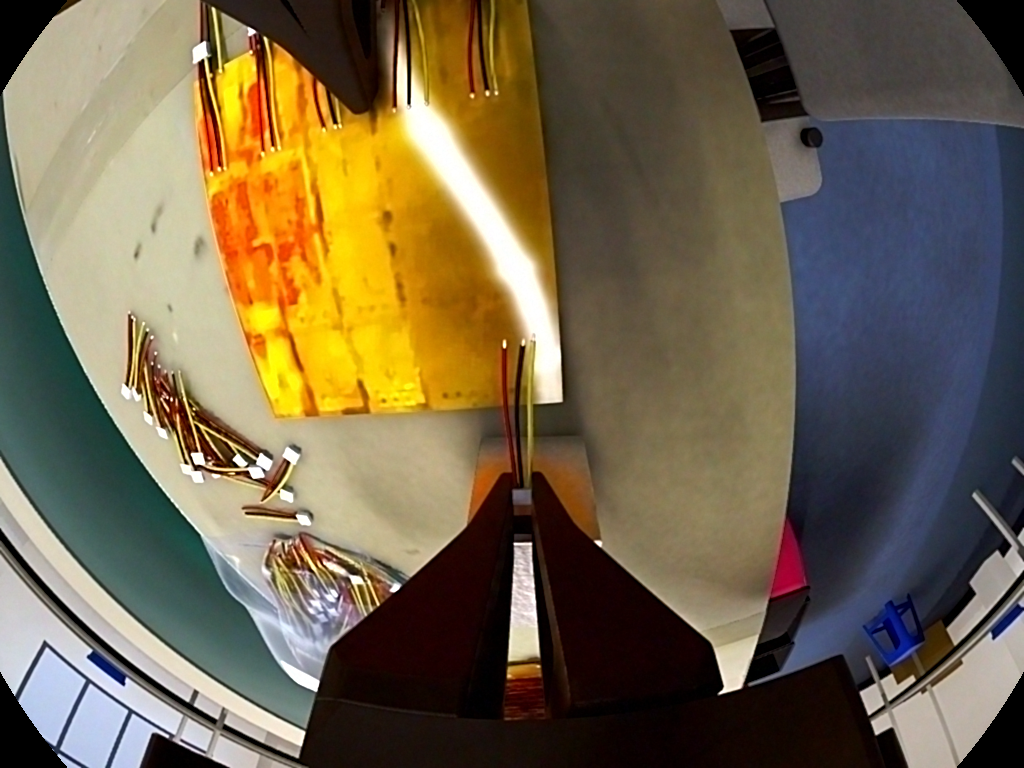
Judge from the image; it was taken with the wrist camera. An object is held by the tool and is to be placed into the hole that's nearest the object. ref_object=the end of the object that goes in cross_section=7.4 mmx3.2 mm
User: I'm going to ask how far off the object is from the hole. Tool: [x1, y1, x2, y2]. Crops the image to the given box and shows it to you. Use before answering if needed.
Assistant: [470, 430, 620, 580]
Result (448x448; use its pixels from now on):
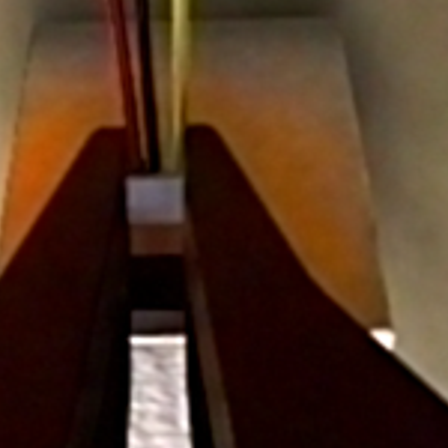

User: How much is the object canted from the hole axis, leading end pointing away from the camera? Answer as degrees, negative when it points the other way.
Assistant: 1
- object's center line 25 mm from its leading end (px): [150, 9]
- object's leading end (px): [156, 214]

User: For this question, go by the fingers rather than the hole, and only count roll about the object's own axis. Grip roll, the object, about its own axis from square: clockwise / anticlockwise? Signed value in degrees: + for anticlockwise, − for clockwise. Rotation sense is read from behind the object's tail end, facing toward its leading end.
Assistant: -1
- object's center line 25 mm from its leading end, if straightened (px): [148, 6]
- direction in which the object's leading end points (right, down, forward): [0.04, 0.87, 0.49]

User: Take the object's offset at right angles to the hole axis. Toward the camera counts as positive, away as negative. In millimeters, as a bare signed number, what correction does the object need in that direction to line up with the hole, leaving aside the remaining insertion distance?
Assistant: 4.0
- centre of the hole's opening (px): [163, 281]
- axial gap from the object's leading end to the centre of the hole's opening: 5.4 mm
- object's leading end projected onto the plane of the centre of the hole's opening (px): [158, 252]
